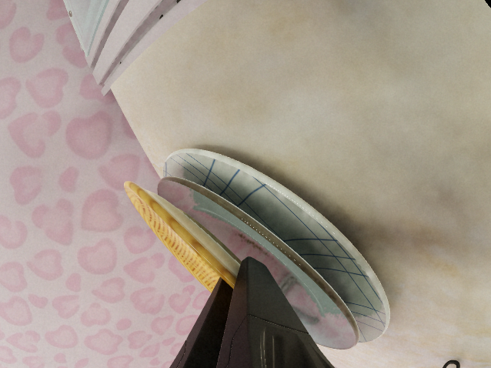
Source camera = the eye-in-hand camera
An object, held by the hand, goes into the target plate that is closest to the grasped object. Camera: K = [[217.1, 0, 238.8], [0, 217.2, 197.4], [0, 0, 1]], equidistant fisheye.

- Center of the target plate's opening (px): (243, 280)
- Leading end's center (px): (217, 260)
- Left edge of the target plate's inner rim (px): (162, 203)
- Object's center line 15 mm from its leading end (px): (204, 273)
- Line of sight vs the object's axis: 80°
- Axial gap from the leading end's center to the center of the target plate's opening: 6.9 mm
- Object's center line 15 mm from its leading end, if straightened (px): (204, 274)
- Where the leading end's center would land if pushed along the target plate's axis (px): (223, 254)
